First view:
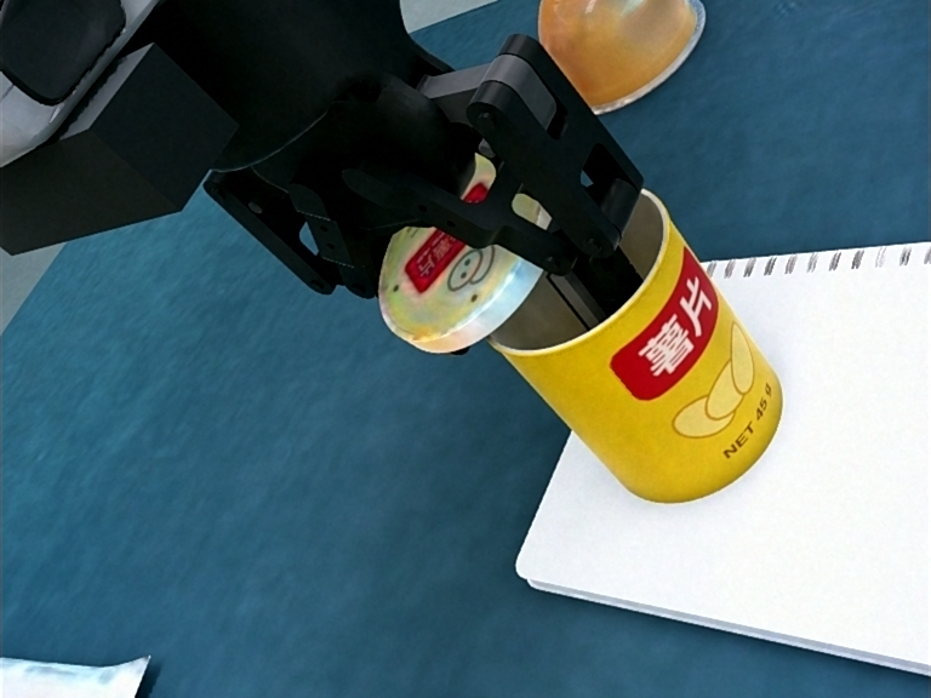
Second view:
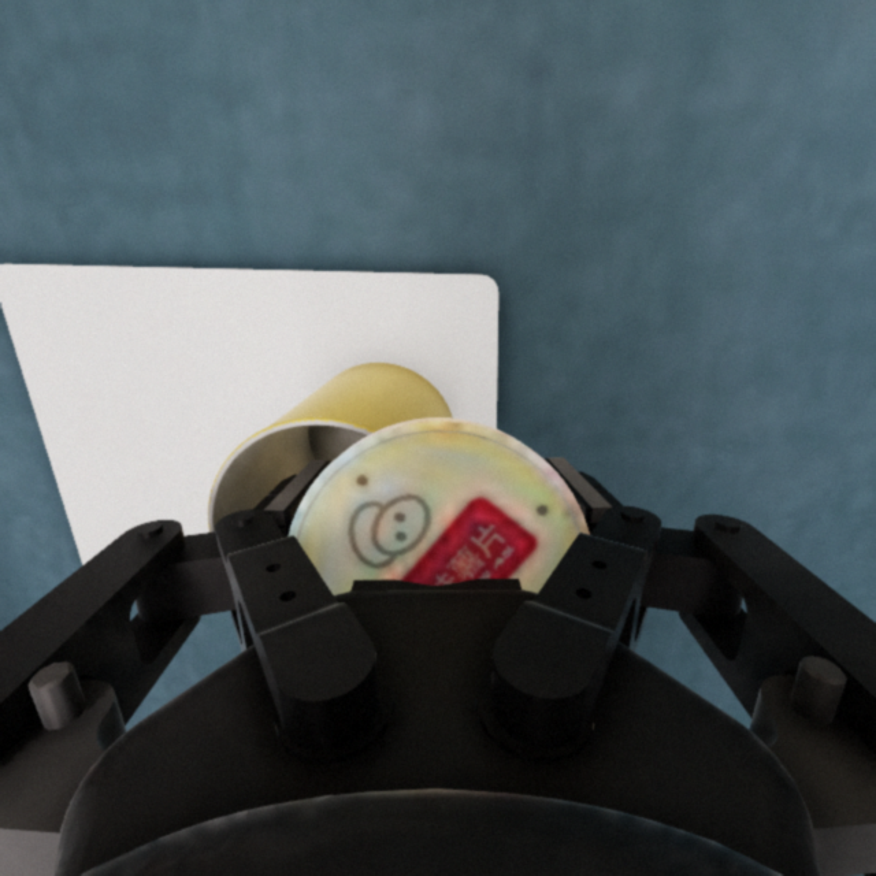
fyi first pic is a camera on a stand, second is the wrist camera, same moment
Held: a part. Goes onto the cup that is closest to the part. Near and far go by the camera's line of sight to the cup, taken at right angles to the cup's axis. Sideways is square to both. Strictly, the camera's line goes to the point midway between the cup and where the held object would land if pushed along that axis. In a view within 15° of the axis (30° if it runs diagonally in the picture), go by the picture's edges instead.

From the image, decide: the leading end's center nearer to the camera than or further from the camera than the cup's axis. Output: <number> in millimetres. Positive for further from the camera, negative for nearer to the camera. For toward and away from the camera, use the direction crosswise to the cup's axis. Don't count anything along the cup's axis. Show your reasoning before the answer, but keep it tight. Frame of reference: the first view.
The first view: leading end at (474, 251), cup at (568, 266)
The second view: leading end at (438, 560), cup at (327, 536)
Let g be the gap along the axis, d the offset away from the first view's camera, and s the offset to the right in the first view
s ≈ -19.5 mm
In the first view it looks 22.1 mm out along the axis: 0.82 g + 0.58 d + 0.02 s = 22.1
In the second view it looks 26.8 mm across the axis (right is positive): 0.99 d - 0.16 s = 26.8
Solving: g = 10.5 mm, d = 23.9 mm
So: 23.9
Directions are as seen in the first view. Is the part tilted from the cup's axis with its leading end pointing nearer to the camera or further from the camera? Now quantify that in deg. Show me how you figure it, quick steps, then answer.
Leading end at (474, 251)
10 mm back along its center line: (453, 236)
If it were straight, that would be at (457, 231)
The difference has a component of 1.1 px nearer to the camera
At about 1.62 px/mm, that's 1.1 / 1.62 = 0.7 mm
Its back end leans asin(0.7 / 10) = 4° that way, so its leading end points further from the camera
So: further, 4°
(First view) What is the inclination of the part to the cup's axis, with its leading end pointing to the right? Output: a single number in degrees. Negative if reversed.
12
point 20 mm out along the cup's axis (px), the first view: (533, 222)
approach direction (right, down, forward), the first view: [0.56, 0.60, 0.57]
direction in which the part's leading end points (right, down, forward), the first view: [0.68, 0.42, 0.60]
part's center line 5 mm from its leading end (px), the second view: (439, 568)
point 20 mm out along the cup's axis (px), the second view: (303, 582)
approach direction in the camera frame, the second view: [0.06, -0.33, 0.94]
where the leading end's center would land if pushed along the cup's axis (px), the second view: (441, 537)
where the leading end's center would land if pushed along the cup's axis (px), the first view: (493, 273)
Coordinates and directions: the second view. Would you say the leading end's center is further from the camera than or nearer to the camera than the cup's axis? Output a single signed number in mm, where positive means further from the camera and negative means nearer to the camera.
-10.0
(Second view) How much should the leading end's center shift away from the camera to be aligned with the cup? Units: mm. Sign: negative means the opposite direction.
10.0
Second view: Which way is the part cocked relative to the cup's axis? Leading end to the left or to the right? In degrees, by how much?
0°
